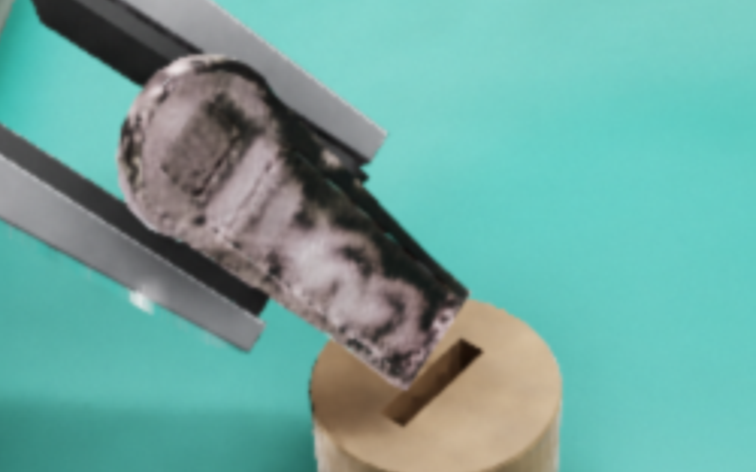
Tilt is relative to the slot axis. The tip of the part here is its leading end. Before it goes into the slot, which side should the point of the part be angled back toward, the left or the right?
It should be angled back toward the left.
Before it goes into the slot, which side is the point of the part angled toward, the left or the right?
It's angled toward the right.
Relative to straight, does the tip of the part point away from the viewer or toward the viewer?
away
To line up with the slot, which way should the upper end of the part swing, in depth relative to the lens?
Away from the lens
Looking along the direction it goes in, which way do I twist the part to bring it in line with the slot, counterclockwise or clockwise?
Twist it 3° counterclockwise.
